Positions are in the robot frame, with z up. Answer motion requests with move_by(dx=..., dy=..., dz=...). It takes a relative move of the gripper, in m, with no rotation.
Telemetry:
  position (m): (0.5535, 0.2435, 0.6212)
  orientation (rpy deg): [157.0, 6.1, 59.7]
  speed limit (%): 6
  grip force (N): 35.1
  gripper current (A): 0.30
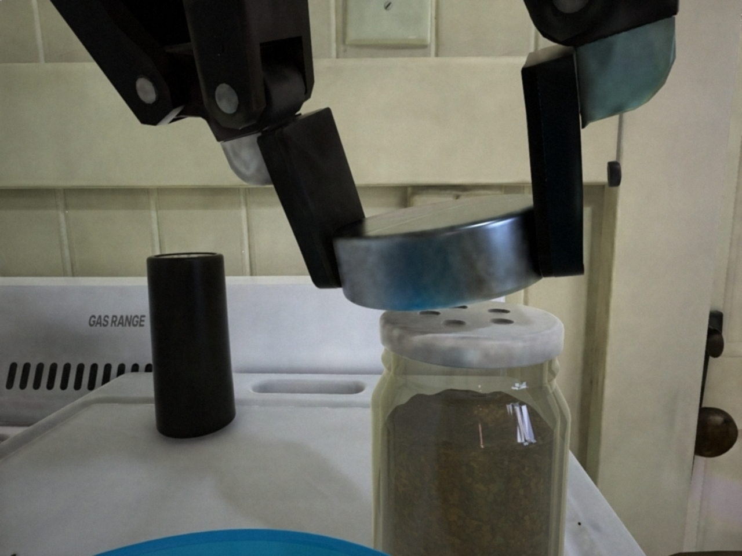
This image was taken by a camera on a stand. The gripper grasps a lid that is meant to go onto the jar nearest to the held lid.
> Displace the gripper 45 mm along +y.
move_by(dx=0.0000, dy=0.0450, dz=0.0000)
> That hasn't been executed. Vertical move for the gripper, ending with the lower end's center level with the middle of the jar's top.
move_by(dx=0.0000, dy=0.0000, dz=-0.0082)
